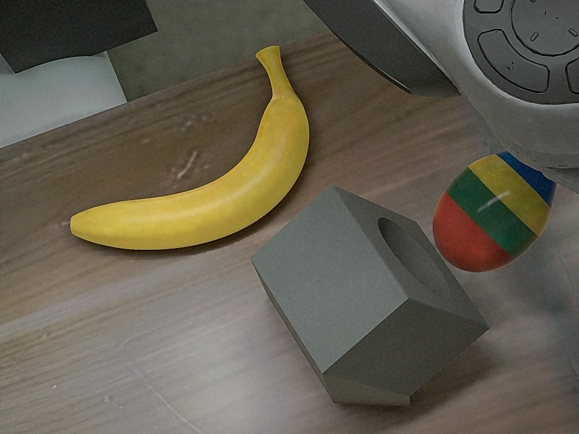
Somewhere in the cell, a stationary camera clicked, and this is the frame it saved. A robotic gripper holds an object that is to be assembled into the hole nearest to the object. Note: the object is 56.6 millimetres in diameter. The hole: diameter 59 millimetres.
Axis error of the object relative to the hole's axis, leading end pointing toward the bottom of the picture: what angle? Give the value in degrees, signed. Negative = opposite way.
5

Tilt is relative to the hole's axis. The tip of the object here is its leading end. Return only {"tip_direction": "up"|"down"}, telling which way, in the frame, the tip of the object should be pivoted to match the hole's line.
{"tip_direction": "up"}

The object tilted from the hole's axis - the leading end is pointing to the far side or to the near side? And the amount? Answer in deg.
11 degrees to the near side

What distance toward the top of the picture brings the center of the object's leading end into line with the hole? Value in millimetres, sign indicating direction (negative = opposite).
12.7

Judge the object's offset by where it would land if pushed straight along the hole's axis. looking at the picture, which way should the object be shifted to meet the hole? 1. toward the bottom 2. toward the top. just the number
2

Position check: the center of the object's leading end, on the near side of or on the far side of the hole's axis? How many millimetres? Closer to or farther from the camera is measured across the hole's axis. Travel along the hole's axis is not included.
Hard to tell from this view: probably between 7.0 mm to the near side and 3.0 mm to the far side. A closer look or another angle would help.
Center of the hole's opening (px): (414, 257)
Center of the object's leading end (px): (445, 260)
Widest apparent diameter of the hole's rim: 105 px
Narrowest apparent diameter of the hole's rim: 26 px
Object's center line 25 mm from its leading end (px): (477, 227)
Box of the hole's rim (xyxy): [377, 217, 450, 298]
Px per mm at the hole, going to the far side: 0.4
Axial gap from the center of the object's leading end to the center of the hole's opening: 13.8 mm
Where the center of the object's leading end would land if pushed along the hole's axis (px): (427, 276)
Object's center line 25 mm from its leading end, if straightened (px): (479, 231)
